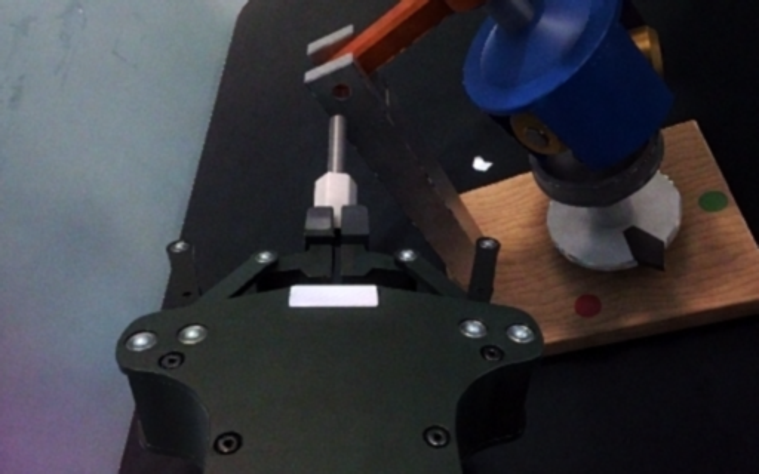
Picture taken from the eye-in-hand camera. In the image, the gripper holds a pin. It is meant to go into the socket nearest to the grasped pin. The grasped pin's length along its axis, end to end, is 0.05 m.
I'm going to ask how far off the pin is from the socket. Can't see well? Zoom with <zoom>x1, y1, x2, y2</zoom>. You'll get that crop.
<zoom>290, 40, 440, 190</zoom>
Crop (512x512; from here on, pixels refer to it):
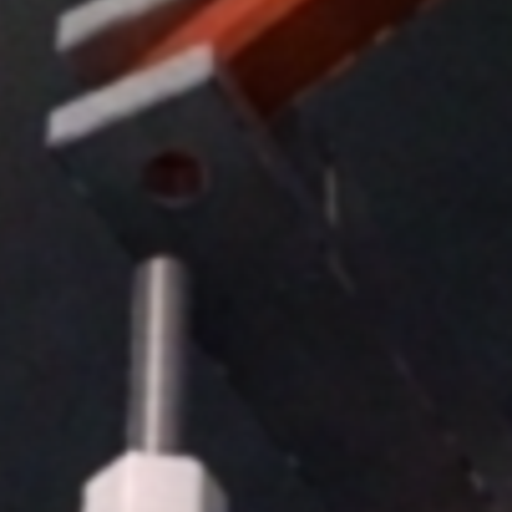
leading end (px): [163, 269]
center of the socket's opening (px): [174, 177]
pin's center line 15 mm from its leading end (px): [159, 382]
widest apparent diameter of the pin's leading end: 56 px
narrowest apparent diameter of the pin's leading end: 37 px
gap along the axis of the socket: 8.6 mm
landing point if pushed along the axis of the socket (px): [166, 215]
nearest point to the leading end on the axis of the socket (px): [172, 232]
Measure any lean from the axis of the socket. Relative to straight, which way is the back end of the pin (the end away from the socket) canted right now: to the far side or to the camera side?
Far side
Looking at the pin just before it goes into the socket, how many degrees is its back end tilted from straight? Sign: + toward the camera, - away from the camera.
-6.5°
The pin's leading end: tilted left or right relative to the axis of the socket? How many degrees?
0.3 deg left
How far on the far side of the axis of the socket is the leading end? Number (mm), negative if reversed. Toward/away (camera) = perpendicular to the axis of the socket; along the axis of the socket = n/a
5.3
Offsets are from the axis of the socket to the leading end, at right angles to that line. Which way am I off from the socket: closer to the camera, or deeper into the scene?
Deeper into the scene.
